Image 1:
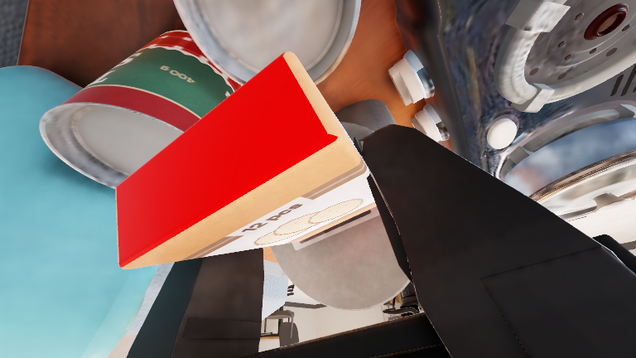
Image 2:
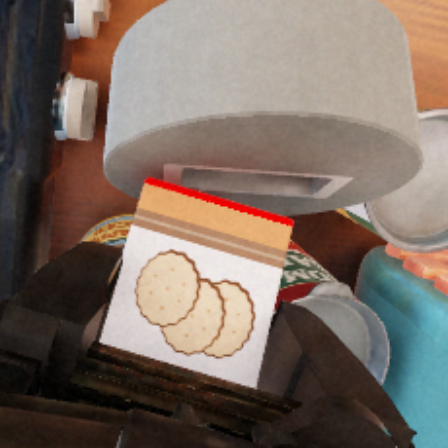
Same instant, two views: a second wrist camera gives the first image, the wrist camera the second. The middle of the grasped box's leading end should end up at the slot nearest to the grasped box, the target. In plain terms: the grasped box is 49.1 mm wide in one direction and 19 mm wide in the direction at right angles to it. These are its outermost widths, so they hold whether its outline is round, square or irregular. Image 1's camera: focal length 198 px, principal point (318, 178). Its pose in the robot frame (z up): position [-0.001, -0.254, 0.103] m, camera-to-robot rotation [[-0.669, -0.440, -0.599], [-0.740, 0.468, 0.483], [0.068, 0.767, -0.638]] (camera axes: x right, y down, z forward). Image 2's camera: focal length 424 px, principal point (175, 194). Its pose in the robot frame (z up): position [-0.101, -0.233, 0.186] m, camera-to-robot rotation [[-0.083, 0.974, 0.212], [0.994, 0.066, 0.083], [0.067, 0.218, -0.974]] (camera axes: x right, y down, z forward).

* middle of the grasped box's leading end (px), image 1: (333, 204)
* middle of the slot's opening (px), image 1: (324, 213)
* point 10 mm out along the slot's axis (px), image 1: (313, 216)
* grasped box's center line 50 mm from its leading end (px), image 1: (270, 188)
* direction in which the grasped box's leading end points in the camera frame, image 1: [0.40, 0.20, 0.89]
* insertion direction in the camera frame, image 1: [0.55, 0.02, 0.83]
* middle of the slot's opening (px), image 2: (252, 182)
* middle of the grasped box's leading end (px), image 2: (217, 203)
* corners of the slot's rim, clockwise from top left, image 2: (183, 167), (337, 178), (312, 195), (176, 186)
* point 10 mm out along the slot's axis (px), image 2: (253, 211)
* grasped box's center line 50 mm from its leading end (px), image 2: (176, 356)
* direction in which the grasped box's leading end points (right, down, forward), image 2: [0.28, -0.94, 0.21]
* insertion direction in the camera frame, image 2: [0.04, -0.96, 0.28]
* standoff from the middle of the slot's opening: 8 mm
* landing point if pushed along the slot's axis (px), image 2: (218, 181)
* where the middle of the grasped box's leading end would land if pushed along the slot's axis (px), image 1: (340, 203)
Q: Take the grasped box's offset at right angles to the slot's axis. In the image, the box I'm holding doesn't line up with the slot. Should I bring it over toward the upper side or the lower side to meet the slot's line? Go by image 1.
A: lower
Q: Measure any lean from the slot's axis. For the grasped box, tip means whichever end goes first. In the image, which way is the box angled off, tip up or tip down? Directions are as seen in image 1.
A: Tip down
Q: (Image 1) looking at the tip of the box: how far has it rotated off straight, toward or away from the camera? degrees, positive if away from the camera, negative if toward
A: +12°
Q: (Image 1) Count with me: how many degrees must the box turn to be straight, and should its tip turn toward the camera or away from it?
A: 12 degrees, toward the camera.
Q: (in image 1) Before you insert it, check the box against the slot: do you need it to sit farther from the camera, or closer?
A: Farther
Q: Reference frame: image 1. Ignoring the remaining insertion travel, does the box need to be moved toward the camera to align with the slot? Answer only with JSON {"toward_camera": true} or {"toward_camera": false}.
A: {"toward_camera": false}
